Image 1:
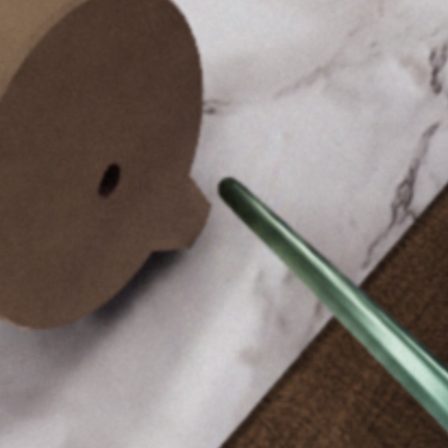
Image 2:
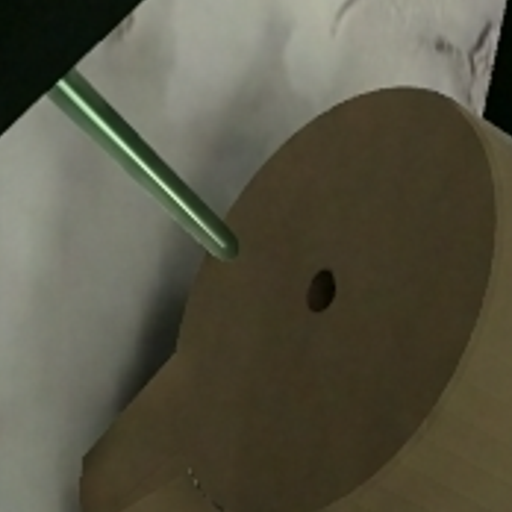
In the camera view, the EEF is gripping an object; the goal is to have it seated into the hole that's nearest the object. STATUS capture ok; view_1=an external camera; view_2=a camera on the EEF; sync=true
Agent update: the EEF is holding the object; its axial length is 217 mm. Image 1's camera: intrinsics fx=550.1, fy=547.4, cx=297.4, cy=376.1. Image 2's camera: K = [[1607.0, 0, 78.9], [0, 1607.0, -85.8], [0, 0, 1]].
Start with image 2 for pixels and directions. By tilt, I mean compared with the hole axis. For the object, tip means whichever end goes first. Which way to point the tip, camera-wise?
Away from the camera.

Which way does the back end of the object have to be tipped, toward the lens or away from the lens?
Toward the lens

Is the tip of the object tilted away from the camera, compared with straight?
No

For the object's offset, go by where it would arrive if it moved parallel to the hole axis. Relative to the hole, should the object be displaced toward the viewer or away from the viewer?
Away from the viewer

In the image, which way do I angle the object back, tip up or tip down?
Tip up

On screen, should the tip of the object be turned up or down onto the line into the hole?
up

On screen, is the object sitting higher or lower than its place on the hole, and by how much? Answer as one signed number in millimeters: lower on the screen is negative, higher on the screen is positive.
-1.0 mm

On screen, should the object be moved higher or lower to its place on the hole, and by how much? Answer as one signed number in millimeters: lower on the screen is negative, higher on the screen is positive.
+1.0 mm

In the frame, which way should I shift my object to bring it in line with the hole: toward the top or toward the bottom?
top
